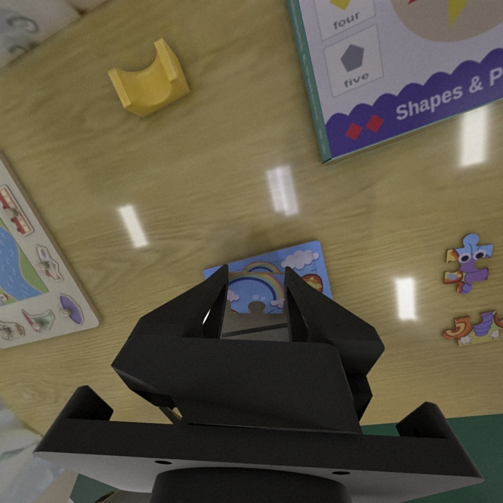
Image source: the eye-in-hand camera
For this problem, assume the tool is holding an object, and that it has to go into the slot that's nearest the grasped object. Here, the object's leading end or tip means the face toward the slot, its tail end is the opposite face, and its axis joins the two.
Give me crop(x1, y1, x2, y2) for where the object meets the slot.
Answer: crop(210, 210, 350, 350)
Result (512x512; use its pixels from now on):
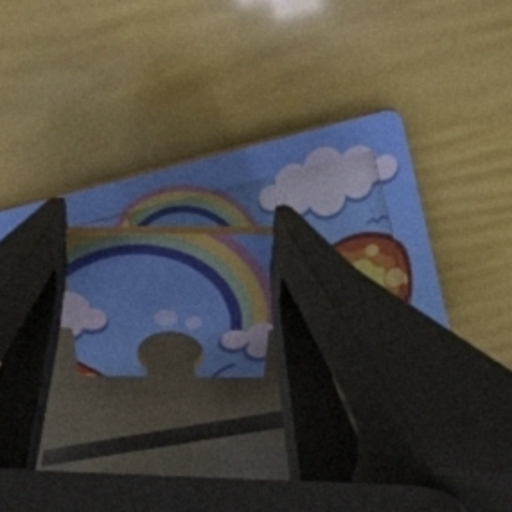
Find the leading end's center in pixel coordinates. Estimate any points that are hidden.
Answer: (170, 372)
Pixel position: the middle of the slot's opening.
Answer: (189, 434)
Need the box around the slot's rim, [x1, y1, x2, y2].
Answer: [40, 399, 353, 466]
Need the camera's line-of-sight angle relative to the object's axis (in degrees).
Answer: 40°
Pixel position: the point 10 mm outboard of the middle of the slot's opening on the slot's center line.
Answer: (177, 408)
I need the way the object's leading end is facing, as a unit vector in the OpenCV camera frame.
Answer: [0.03, 0.84, 0.55]
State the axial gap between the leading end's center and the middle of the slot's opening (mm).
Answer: 14.0 mm
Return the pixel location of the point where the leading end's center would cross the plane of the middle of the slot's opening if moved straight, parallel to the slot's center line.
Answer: (187, 409)
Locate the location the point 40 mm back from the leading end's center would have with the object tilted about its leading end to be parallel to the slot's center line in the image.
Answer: (112, 247)
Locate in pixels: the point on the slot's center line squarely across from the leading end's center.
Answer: (172, 397)
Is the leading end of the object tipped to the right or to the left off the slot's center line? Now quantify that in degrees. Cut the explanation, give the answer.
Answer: left, 16°
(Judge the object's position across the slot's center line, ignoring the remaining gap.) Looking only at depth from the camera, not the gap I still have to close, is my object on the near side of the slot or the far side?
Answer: It's on the far side.
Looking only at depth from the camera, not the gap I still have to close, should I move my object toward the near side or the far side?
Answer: Toward the near side.
